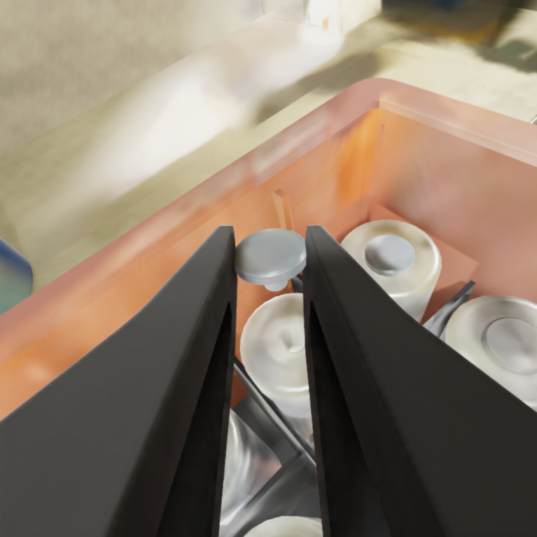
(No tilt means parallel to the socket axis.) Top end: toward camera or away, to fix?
toward

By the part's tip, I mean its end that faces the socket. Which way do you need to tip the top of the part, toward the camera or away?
toward

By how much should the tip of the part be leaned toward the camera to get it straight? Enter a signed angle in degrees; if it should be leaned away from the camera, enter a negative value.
-13°

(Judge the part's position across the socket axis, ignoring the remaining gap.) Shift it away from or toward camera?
Away

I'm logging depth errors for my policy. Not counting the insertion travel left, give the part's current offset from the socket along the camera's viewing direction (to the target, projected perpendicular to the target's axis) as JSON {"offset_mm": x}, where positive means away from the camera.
{"offset_mm": -1.7}
